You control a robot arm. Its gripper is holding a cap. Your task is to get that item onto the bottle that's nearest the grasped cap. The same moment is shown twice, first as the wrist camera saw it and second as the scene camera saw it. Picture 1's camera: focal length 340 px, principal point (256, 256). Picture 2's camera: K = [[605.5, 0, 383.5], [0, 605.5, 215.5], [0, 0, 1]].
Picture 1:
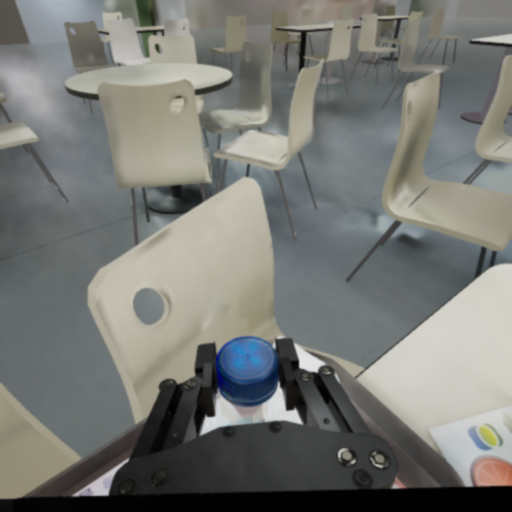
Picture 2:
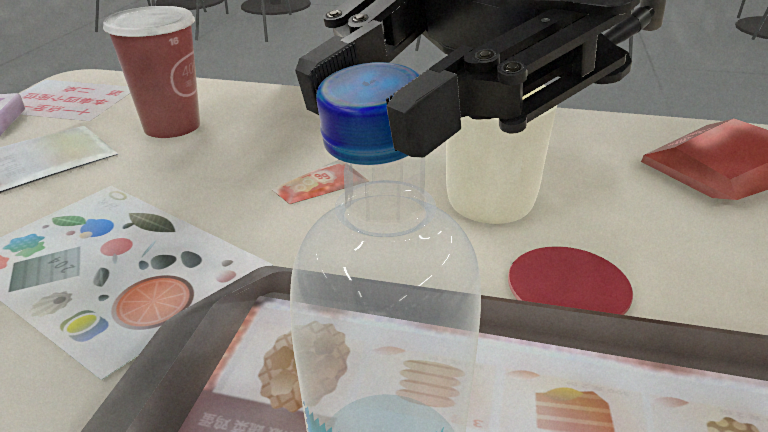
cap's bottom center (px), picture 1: (248, 380)
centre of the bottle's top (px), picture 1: (244, 393)
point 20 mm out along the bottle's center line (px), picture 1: (243, 371)
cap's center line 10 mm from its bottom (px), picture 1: (247, 367)
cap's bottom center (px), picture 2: (375, 136)
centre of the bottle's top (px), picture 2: (385, 164)
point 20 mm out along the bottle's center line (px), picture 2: (384, 103)
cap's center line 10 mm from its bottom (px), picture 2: (372, 106)
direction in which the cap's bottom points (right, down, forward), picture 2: [0.09, 0.78, 0.62]
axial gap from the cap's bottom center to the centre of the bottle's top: 9 mm
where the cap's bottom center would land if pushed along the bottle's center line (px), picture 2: (376, 163)
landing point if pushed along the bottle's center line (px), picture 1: (248, 390)
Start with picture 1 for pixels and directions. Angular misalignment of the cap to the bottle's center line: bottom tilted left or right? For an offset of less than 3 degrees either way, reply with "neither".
neither
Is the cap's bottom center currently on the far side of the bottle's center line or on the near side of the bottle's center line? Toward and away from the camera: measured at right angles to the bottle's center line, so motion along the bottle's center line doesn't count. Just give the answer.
far side
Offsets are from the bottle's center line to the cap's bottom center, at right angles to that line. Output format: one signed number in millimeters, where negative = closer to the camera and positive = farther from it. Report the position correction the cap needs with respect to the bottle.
-2
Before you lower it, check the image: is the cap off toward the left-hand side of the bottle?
No
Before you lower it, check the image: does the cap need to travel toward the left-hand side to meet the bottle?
Yes
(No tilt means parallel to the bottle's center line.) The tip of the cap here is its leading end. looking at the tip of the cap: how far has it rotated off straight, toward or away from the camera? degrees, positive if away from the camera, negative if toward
-7.2°
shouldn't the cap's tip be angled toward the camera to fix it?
no
